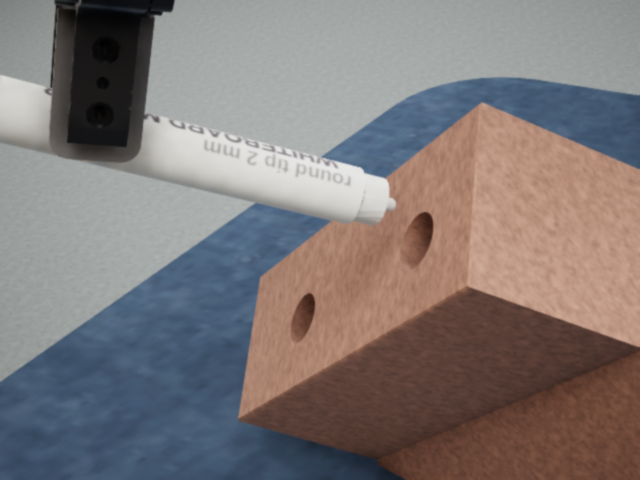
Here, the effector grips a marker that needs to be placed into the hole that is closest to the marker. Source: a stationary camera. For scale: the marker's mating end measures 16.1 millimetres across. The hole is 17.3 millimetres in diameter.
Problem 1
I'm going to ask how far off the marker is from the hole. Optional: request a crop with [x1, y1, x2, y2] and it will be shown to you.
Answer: [220, 0, 530, 310]
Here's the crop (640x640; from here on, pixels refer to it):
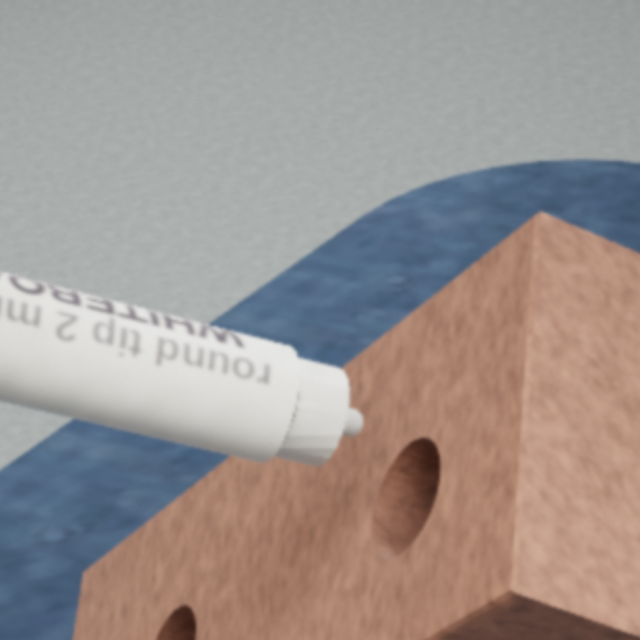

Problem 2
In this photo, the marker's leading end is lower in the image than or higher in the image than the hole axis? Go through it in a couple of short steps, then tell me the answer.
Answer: Leading end at (362, 426), hole at (405, 497)
Gap along the axis ≈ 9.9 mm
Pushed straight in, it lands at (423, 449)
Its miss has a component of 51.6 px toward the top of the picture
Scale that way ≈ 7.33 px/mm
Offset = 51.6 / 7.33 = 7.0 mm
So: higher
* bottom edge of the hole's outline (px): (383, 556)
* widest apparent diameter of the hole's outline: 126 px
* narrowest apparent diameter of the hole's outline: 56 px
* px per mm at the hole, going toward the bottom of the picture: 7.3
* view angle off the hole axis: 64°
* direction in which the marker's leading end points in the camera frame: [0.92, 0.21, 0.33]
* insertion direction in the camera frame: [0.88, 0.31, 0.37]
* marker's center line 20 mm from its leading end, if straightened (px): (232, 377)
